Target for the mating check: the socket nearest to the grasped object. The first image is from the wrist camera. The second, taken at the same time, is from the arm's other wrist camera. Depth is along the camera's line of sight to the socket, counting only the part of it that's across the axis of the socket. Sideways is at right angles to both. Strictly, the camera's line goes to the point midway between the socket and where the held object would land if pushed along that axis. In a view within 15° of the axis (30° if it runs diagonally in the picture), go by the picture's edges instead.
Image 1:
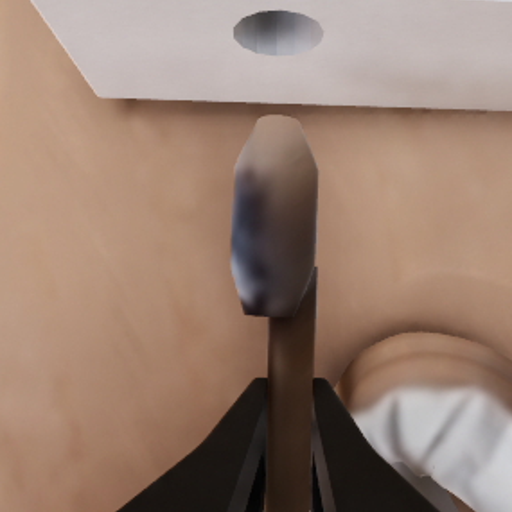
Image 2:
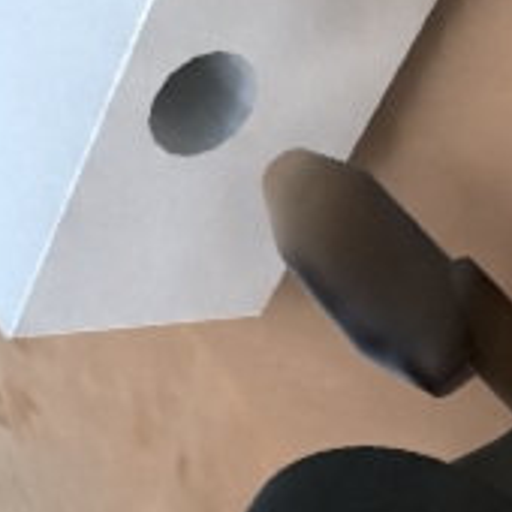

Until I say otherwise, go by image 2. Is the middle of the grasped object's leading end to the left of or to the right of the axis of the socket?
right
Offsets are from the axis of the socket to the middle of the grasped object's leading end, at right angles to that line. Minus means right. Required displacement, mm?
2 mm
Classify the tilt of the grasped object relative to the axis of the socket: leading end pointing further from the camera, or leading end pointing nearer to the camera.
nearer
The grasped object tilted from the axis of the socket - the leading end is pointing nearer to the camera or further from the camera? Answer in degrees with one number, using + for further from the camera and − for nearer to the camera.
-2
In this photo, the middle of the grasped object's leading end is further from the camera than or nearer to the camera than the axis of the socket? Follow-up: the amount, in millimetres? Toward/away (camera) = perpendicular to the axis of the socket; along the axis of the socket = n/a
3 mm further
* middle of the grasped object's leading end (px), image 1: [278, 121]
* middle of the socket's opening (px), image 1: [278, 35]
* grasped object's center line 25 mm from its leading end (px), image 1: [274, 238]
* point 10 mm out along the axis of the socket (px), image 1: [278, 81]
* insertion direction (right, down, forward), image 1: [0.00, -1.00, 0.10]
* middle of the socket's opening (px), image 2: [205, 105]
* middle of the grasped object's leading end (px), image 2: [286, 172]
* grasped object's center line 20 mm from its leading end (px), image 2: [367, 260]
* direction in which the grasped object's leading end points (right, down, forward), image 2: [-0.63, -0.66, 0.42]
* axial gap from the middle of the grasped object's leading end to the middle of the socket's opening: 17 mm
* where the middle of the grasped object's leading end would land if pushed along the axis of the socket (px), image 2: [224, 106]
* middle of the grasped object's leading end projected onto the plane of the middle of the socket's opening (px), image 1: [278, 43]
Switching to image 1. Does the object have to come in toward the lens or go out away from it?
in
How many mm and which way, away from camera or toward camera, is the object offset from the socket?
4 mm away from the camera.
